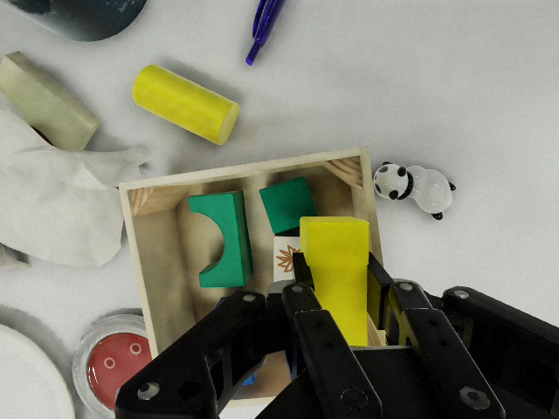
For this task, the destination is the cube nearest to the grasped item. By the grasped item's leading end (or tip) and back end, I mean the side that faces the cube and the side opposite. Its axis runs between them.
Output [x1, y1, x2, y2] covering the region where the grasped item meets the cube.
[230, 170, 430, 370]
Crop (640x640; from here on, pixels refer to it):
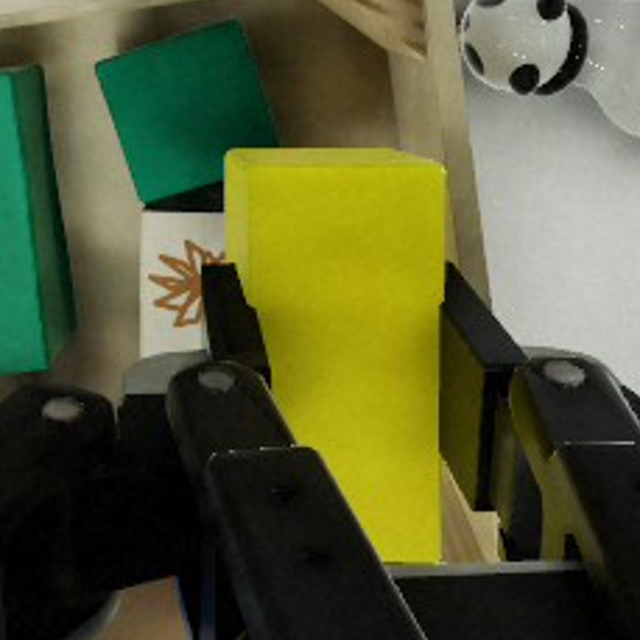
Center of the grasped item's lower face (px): [309, 320]
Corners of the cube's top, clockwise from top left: [139, 208], [302, 212], [298, 371], [137, 365]
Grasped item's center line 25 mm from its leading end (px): [336, 361]
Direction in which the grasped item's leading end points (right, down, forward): [-0.02, -0.06, 1.00]
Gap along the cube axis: 18.1 mm
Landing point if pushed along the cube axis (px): [303, 292]
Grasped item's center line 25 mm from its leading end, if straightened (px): [318, 368]
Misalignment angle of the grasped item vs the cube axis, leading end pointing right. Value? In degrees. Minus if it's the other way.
-6
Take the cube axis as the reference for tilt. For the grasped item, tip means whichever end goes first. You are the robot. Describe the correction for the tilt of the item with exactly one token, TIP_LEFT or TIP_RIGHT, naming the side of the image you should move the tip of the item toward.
TIP_RIGHT
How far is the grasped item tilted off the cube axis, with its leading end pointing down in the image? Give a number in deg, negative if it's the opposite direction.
+3
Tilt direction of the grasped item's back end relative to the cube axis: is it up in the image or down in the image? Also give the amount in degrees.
Up, 3 deg
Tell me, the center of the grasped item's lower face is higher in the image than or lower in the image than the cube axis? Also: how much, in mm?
Lower, 0.1 mm
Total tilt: 6 deg
